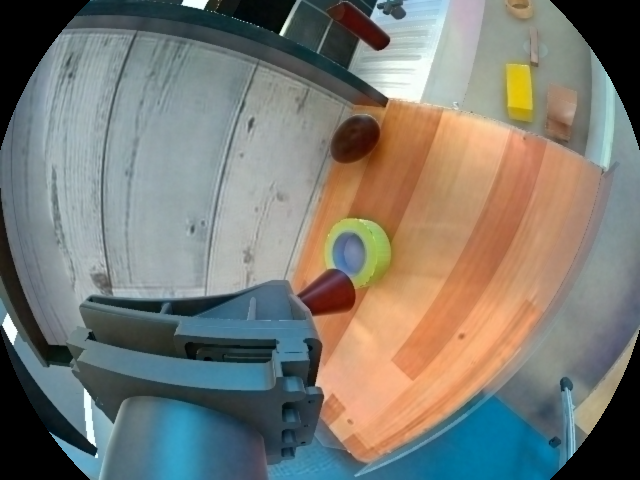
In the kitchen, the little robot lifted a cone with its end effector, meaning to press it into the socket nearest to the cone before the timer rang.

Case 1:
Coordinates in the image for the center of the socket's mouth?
(347,253)
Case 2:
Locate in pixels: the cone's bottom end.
(337,291)
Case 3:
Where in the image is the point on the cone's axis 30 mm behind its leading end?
(310,302)
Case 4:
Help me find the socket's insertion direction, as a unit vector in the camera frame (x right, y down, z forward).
[0.76, 0.02, 0.65]
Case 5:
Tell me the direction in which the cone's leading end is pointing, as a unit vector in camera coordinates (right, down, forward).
[0.69, -0.12, 0.71]
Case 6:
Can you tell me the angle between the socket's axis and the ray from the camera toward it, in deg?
42°
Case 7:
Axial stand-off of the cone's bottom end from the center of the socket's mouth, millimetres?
22.4 mm
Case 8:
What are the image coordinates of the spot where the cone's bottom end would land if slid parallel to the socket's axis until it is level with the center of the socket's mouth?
(354,287)
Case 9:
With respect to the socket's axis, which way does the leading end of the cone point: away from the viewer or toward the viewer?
Away
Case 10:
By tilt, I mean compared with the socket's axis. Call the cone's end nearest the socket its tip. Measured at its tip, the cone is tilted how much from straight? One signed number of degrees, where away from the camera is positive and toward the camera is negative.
+3°
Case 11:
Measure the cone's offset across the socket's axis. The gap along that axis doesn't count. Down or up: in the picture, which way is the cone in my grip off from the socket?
down
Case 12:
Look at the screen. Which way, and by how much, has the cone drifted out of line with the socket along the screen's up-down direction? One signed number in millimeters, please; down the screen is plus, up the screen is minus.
+30.9 mm
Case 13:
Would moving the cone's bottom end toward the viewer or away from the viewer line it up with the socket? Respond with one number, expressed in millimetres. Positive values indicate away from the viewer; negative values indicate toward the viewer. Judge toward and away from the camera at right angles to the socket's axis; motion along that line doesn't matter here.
3.9
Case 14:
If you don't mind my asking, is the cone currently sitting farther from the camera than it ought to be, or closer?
closer
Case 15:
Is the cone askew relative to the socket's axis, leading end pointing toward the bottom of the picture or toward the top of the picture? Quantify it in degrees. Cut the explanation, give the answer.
Up, 9°
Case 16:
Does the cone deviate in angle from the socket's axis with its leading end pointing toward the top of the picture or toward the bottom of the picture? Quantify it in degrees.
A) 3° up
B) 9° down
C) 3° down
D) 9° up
D
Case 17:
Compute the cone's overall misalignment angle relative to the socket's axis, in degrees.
9°
